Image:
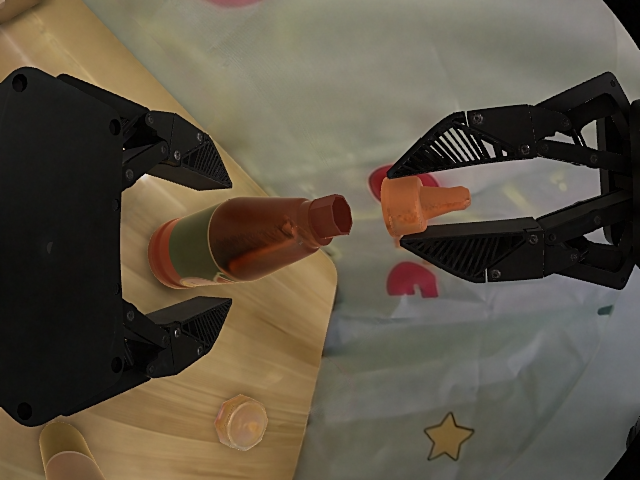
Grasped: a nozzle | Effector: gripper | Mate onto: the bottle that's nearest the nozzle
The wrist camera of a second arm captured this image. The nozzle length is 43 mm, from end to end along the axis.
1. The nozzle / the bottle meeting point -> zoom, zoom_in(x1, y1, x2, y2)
zoom_in(330, 120, 530, 320)
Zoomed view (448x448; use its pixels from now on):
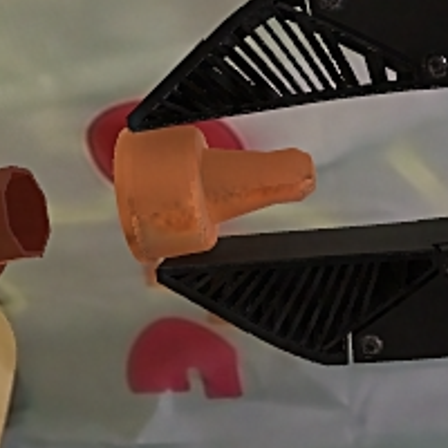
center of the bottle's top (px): x=27, y=211
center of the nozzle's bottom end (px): x=135, y=196
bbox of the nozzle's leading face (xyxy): [112, 129, 154, 265]
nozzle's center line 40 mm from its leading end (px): x=304, y=174
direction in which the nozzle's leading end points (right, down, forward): [-0.86, 0.09, 0.51]
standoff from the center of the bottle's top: 29 mm
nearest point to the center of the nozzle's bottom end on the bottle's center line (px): x=133, y=189
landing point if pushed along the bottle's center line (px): x=29, y=219
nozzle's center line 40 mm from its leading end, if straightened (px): x=302, y=163
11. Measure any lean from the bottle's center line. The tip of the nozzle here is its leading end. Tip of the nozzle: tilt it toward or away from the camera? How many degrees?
Away, 2°
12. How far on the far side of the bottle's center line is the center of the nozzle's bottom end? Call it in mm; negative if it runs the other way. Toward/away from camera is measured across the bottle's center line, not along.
0
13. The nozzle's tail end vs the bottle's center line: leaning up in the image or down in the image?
down
